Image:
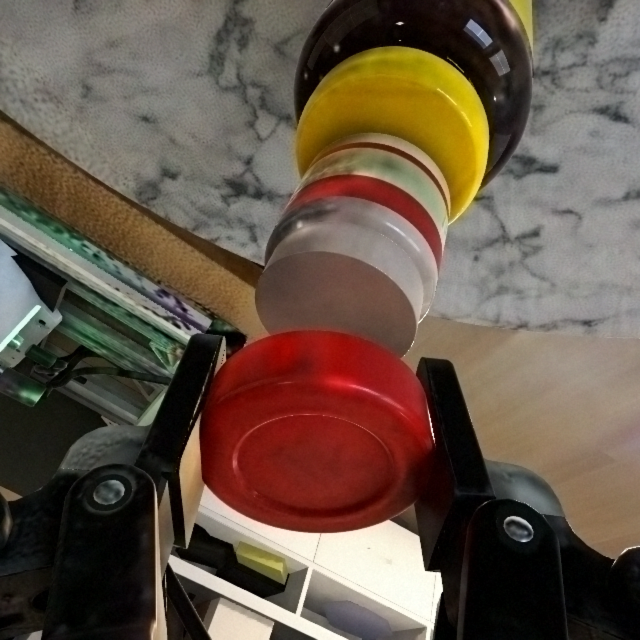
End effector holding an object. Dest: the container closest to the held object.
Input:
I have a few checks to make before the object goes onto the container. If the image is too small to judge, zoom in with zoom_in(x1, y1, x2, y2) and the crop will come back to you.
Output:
zoom_in(180, 160, 570, 550)
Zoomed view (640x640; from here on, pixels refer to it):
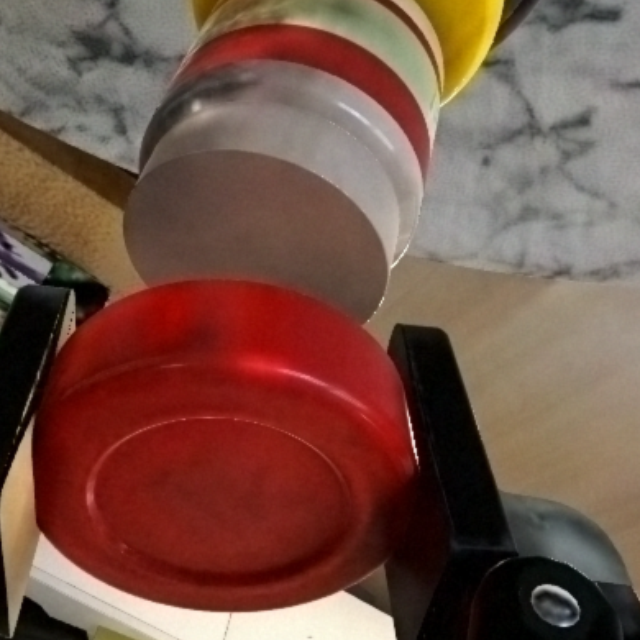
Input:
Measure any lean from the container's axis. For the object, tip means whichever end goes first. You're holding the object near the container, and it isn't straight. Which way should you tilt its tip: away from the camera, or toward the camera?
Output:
toward
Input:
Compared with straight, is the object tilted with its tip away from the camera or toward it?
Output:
It's tilted with its tip away from the camera.
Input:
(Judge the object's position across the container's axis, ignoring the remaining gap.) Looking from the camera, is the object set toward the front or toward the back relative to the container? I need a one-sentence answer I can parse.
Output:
It is set toward the front.
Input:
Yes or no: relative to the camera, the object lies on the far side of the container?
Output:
No
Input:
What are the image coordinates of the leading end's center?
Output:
(225, 417)
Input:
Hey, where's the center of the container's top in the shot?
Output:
(250, 260)
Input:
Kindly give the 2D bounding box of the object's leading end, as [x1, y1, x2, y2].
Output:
[47, 277, 406, 526]
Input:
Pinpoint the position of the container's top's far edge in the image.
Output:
(224, 340)
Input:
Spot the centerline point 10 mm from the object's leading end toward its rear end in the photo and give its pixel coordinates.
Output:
(220, 484)
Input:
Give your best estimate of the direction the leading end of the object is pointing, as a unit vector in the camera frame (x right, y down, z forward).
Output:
[0.05, -0.61, 0.79]
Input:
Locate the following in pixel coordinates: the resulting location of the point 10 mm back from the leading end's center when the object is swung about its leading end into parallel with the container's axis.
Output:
(201, 488)
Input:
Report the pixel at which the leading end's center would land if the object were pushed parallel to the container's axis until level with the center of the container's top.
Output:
(276, 263)
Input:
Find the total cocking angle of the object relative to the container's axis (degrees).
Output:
15°
